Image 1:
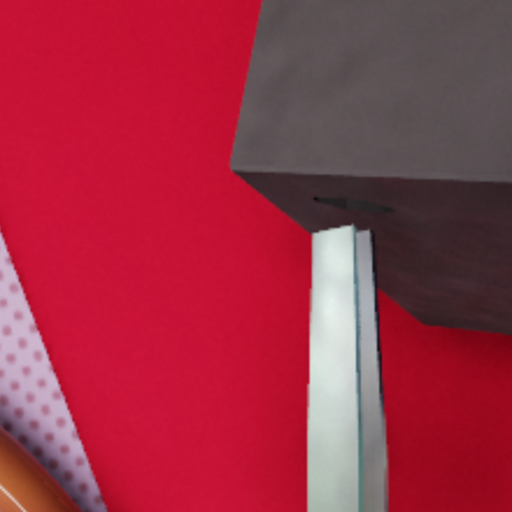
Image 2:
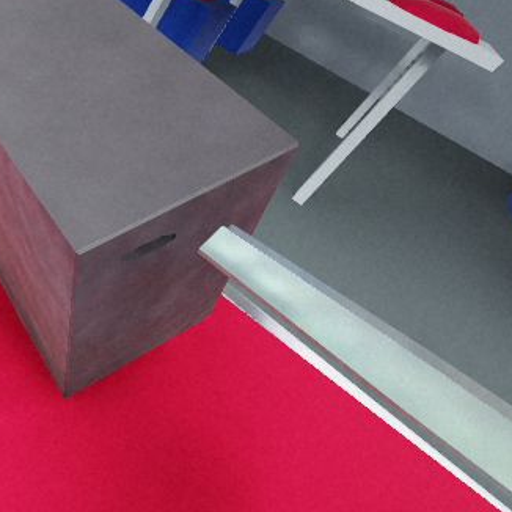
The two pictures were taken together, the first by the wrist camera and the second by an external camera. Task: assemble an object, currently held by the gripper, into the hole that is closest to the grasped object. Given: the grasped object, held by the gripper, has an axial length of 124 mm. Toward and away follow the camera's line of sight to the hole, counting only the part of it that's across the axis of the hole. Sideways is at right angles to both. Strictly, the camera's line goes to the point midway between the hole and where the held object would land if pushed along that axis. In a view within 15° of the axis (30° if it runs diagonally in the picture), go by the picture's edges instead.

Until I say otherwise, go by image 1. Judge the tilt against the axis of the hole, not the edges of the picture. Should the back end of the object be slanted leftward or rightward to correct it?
It should be slanted leftward.

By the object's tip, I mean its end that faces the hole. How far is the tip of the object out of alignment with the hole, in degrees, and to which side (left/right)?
12 degrees, left

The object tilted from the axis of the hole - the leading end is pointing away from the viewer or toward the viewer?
away

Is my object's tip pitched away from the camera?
Yes.

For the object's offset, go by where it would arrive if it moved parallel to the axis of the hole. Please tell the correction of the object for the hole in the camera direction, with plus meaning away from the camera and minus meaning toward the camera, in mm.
+9.0 mm

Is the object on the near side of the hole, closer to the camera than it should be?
Yes
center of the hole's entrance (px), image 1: (353, 204)
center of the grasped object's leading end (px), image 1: (343, 230)
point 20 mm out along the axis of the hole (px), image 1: (318, 370)
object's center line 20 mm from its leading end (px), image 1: (346, 409)
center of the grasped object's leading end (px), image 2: (213, 236)
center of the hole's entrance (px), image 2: (148, 247)
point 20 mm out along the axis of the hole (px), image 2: (250, 372)
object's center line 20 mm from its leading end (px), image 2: (372, 350)
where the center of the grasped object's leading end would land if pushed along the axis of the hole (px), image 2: (182, 203)
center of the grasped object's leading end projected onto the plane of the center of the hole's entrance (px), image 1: (354, 176)

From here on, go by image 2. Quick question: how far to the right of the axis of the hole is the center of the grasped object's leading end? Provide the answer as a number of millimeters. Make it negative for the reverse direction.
7.6

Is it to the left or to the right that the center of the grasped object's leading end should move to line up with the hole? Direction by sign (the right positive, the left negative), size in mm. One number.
-7.6
